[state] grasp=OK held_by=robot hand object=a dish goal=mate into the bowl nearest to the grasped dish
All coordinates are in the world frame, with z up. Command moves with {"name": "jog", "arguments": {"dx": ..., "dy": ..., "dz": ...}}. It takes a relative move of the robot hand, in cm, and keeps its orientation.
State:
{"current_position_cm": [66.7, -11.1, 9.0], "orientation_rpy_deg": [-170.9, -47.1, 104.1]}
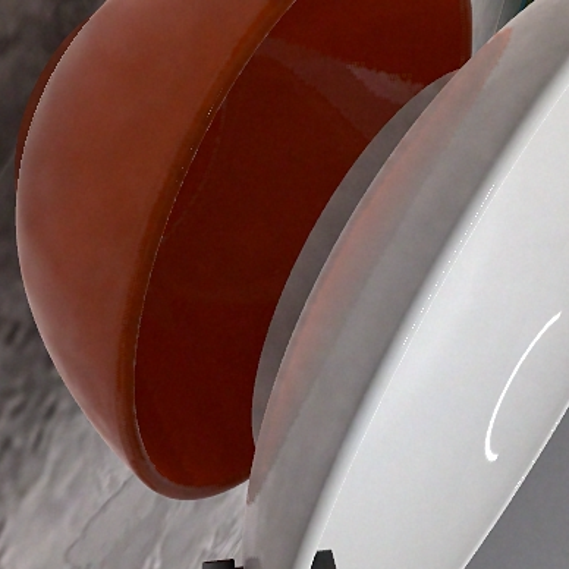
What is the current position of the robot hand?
[66.7, -11.1, 9.0]
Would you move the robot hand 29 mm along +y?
{"name": "jog", "arguments": {"dx": 0.0, "dy": 2.9, "dz": 0.0}}
